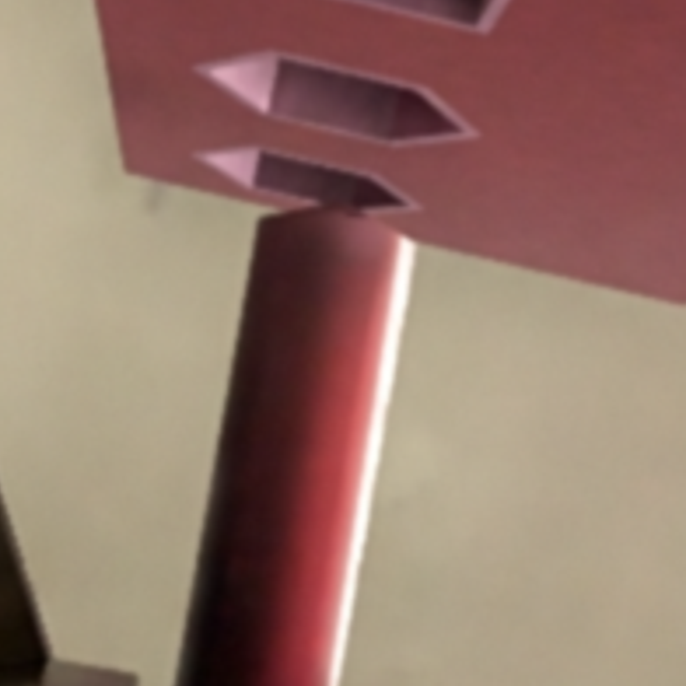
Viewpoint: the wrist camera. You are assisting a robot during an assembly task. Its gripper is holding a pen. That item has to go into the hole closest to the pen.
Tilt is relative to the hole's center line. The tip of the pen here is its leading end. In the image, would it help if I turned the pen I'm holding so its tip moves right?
Yes
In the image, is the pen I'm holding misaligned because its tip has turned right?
No
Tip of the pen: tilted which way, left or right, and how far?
3.2° to the left
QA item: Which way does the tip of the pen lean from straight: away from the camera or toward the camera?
The tip leans 2.7° away from the camera.
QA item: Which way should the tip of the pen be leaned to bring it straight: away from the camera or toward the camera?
The tip should be leaned 2.7° toward the camera.
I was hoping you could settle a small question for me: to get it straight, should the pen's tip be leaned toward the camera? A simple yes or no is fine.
Yes
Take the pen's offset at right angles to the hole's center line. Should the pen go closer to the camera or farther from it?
Closer
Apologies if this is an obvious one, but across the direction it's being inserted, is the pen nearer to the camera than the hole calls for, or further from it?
further
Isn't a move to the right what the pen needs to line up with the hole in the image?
No
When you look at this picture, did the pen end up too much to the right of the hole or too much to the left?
right
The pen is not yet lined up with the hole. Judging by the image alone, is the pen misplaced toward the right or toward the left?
Toward the right
